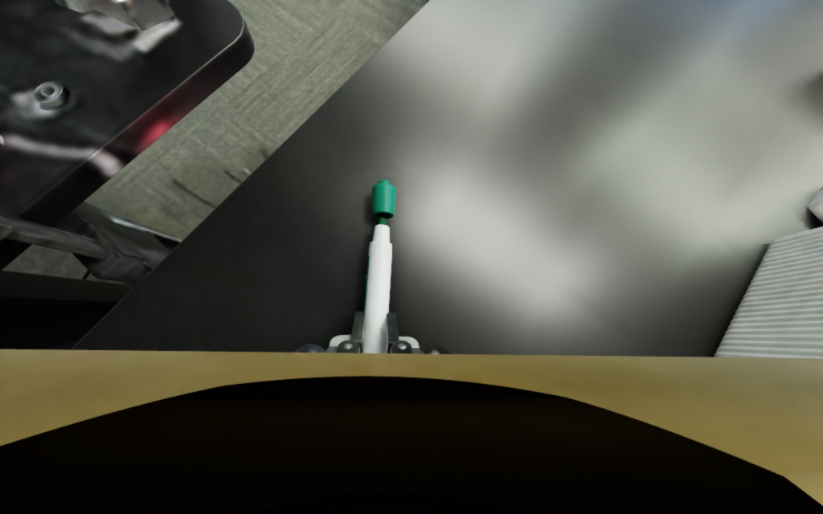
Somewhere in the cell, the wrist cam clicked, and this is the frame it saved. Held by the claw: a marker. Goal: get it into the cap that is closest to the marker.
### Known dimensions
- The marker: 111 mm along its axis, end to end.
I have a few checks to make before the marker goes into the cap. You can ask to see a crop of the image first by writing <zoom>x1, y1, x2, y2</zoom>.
<zoom>330, 170, 430, 270</zoom>
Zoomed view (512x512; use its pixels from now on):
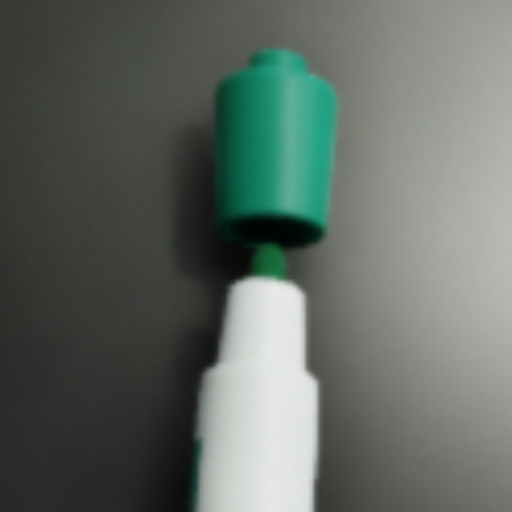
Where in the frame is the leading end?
(269, 246)
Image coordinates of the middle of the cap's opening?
(271, 232)
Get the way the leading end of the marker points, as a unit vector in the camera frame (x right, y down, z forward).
[0.04, -0.97, 0.23]
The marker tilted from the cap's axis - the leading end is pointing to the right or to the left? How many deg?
right, 1°
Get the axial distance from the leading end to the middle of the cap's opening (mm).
2.3 mm
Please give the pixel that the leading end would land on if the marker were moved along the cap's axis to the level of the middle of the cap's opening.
(270, 232)
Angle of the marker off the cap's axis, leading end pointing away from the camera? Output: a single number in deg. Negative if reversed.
+1
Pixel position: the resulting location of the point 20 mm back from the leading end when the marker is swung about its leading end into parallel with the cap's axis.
(262, 373)
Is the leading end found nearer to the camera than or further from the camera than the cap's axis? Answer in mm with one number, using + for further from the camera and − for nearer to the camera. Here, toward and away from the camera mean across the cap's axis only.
-0.2
